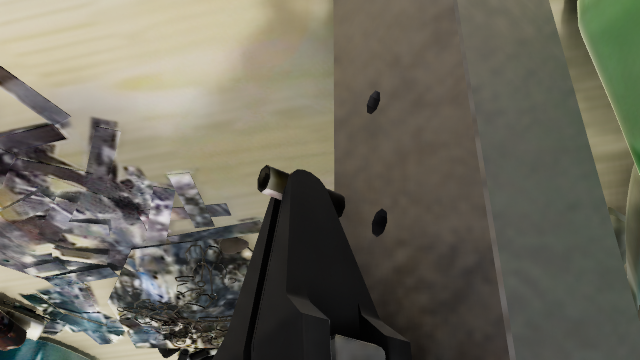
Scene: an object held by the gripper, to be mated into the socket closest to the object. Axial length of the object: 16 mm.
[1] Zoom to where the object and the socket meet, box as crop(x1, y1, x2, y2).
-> crop(210, 130, 420, 340)
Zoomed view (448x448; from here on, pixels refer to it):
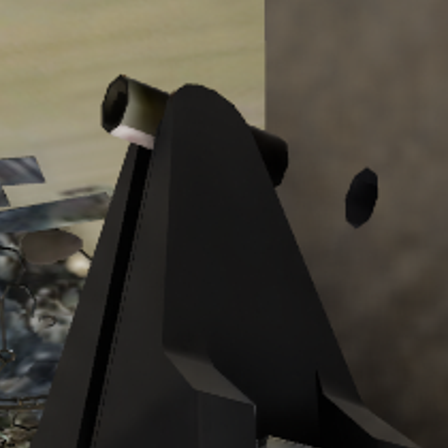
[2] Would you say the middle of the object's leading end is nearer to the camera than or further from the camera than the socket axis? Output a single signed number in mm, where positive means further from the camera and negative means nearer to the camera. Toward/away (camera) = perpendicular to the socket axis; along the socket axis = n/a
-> -3
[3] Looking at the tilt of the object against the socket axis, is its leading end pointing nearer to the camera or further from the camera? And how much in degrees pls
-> further, 5 deg
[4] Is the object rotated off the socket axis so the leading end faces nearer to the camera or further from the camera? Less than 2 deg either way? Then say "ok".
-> further
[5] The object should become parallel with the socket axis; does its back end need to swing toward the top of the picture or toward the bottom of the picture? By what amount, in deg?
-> 0 deg
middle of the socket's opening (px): x=361, y=197
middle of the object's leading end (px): x=273, y=163
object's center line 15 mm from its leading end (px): x=129, y=109
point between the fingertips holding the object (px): x=189, y=81
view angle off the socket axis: 58 deg
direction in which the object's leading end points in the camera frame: [0.80, 0.32, 0.51]
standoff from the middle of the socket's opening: 11 mm
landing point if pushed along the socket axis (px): x=375, y=203
